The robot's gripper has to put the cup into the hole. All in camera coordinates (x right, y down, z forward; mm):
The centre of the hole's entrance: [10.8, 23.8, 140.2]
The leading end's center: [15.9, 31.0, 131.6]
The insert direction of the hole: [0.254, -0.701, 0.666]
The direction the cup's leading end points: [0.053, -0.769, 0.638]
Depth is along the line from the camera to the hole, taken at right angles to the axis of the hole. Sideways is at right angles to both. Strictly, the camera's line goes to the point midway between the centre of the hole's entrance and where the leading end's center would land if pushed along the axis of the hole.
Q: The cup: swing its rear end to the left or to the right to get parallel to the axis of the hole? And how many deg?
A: Left, 12 deg
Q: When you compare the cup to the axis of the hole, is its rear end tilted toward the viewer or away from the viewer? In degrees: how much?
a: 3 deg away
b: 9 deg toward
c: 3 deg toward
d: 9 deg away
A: a
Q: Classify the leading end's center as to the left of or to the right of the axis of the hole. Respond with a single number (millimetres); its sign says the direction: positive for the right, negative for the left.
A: 7.7
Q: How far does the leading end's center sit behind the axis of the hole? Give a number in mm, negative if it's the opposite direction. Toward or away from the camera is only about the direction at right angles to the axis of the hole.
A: -1.6
